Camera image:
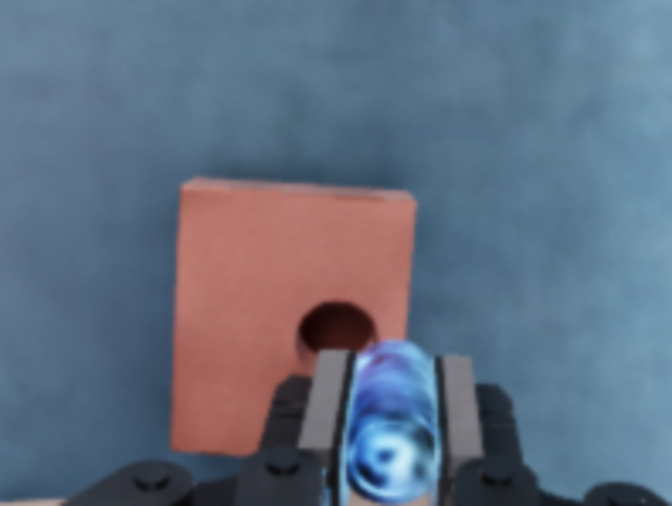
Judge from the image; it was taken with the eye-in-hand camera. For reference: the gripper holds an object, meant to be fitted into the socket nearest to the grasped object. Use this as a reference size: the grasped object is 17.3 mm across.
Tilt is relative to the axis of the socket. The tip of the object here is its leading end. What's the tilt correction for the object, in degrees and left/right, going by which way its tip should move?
4° left
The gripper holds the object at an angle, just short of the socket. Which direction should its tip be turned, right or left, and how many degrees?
Left, 4 degrees
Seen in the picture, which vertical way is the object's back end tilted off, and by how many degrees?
Down, 5°
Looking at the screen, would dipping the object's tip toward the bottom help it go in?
Yes
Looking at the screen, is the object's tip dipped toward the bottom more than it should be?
No
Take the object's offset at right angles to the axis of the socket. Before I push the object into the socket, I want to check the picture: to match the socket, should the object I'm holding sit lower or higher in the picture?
higher
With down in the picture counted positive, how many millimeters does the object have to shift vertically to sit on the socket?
-2 mm
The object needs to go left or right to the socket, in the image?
Left
